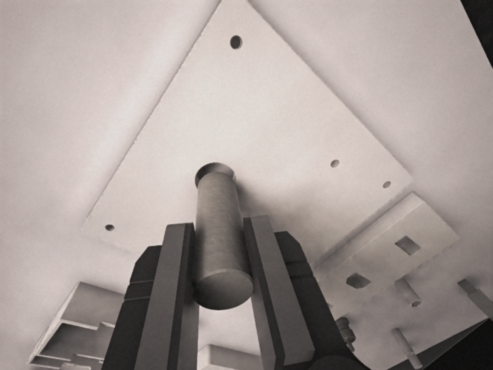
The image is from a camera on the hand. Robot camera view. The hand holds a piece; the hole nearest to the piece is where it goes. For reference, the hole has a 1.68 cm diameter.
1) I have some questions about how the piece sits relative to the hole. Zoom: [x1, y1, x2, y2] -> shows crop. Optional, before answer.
[140, 160, 310, 330]
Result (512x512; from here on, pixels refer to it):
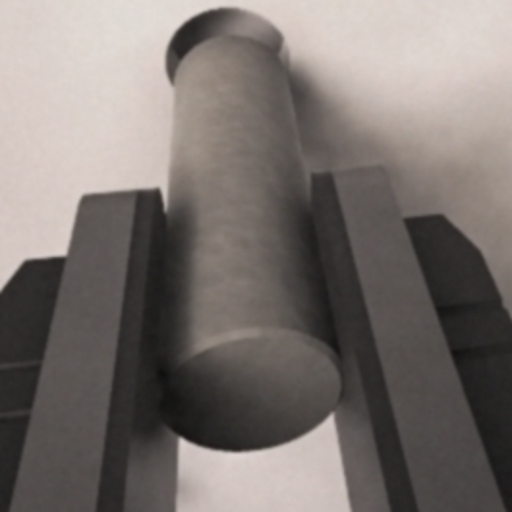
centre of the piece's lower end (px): (231, 83)
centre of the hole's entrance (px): (228, 63)
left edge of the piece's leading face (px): (174, 85)
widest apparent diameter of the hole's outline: 124 px
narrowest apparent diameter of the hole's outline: 105 px
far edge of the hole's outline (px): (230, 114)
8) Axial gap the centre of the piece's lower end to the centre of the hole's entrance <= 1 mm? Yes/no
yes
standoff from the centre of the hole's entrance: 0 mm
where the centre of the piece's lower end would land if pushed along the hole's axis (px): (231, 81)
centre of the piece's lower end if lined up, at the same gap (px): (228, 65)
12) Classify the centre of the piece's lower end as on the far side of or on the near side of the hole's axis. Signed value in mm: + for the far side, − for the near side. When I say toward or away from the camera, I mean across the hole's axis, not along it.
3
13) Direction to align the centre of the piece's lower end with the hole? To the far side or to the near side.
near side
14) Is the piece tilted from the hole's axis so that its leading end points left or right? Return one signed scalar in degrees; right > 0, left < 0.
-1
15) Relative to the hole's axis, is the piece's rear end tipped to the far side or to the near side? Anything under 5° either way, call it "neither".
neither
